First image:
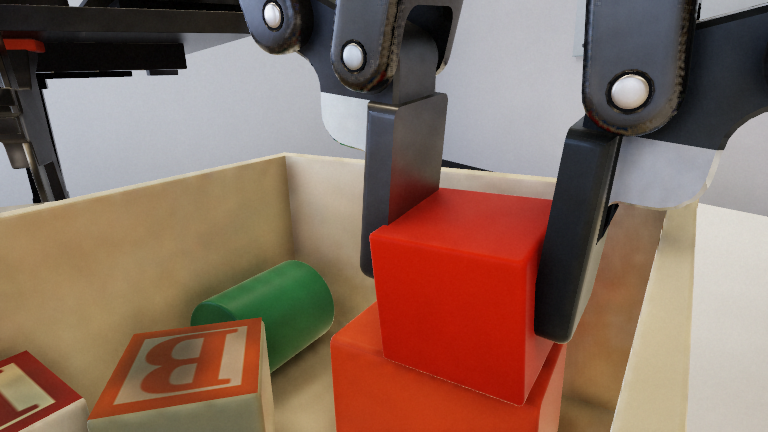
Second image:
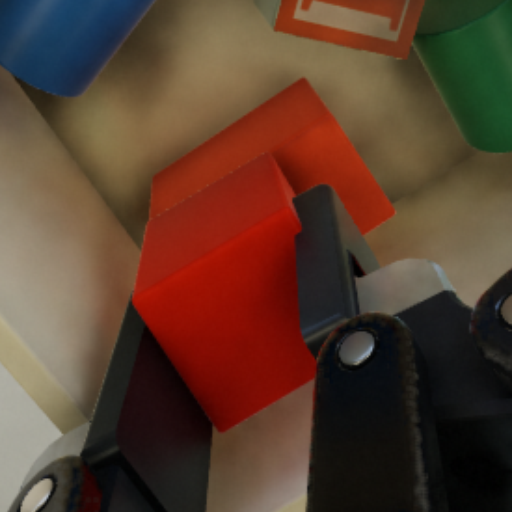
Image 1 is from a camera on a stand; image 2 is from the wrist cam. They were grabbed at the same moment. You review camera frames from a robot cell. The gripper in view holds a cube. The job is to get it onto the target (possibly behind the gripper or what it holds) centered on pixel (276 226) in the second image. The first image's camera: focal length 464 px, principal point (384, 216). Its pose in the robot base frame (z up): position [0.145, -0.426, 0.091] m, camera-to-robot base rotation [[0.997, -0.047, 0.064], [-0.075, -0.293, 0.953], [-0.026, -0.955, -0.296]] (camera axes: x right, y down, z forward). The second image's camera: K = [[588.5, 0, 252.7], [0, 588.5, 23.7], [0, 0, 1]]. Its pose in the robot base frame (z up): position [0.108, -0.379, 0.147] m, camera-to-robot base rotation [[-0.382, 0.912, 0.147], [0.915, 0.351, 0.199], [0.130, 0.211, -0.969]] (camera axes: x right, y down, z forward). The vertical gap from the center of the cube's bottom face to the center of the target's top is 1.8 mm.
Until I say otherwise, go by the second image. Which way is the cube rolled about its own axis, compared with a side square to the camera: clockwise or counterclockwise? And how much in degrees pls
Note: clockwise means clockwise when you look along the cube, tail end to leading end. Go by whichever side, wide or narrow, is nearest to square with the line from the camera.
21.9° counterclockwise

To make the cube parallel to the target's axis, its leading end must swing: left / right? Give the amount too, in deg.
0.9° left

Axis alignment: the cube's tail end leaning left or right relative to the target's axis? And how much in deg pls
0.9° left

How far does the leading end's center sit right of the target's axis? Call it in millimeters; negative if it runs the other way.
-8.0

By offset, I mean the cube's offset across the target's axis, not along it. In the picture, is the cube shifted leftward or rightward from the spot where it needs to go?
It's shifted leftward.

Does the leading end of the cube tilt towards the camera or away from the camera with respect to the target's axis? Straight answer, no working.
away

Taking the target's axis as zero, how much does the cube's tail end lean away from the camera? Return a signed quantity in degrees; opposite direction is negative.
-5.9

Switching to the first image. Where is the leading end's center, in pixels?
(475, 340)

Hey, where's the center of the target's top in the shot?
(449, 332)

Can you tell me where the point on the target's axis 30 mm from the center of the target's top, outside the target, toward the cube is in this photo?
(451, 207)

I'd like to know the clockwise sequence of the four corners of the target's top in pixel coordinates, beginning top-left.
(328, 336), (390, 286), (569, 327), (540, 404)

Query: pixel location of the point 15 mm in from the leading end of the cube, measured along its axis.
(474, 279)

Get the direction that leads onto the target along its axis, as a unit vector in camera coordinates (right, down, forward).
[0.03, 0.95, 0.30]

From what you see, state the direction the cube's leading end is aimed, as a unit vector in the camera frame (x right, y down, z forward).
[0.10, 0.92, 0.37]

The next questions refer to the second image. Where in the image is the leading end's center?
(241, 240)

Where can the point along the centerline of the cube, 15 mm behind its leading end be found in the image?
(247, 278)

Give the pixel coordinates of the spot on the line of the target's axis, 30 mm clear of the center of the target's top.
(306, 324)

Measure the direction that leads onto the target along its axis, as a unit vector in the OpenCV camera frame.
[-0.13, -0.21, 0.97]

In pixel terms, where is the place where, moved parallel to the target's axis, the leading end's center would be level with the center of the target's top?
(240, 235)

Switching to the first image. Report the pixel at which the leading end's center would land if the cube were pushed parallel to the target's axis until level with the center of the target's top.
(475, 347)

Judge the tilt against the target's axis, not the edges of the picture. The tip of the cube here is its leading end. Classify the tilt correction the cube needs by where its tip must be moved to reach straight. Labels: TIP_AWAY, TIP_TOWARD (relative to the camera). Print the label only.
TIP_TOWARD
